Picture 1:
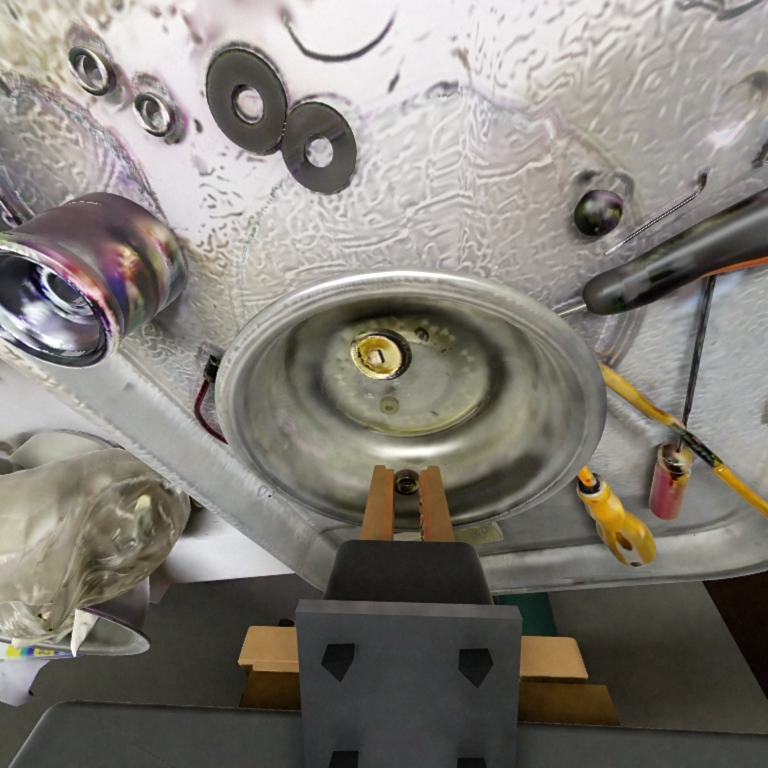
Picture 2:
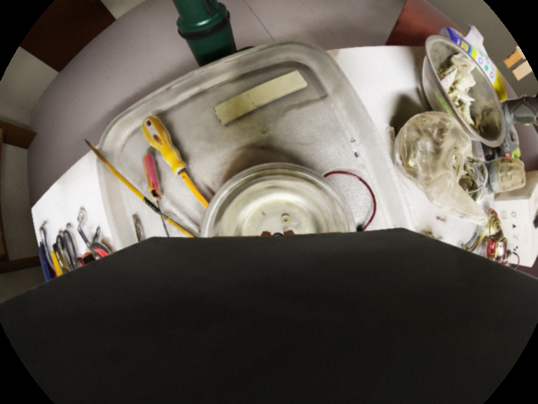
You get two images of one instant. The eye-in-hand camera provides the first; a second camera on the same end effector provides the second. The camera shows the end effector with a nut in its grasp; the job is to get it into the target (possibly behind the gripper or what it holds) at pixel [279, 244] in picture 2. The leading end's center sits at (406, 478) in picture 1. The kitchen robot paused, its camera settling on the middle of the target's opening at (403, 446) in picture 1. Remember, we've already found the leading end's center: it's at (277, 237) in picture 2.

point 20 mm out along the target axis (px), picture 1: (402, 493)
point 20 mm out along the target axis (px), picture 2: (280, 248)
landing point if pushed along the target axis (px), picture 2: (277, 236)
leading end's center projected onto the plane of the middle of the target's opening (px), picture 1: (407, 457)

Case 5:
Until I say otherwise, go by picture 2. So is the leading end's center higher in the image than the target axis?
yes

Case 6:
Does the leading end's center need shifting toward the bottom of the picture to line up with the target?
yes

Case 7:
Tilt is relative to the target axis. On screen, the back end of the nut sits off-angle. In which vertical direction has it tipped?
Down

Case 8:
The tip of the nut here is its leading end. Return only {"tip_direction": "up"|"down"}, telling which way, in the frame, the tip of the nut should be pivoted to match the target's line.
{"tip_direction": "down"}

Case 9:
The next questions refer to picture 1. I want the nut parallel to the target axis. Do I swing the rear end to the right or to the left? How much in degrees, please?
left, 1°

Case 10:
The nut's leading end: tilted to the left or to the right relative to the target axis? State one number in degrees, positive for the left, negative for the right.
1

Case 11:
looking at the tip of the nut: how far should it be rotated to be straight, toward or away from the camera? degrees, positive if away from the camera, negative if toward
-8°

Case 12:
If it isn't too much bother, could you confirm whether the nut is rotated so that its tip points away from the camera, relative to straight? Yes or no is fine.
Yes
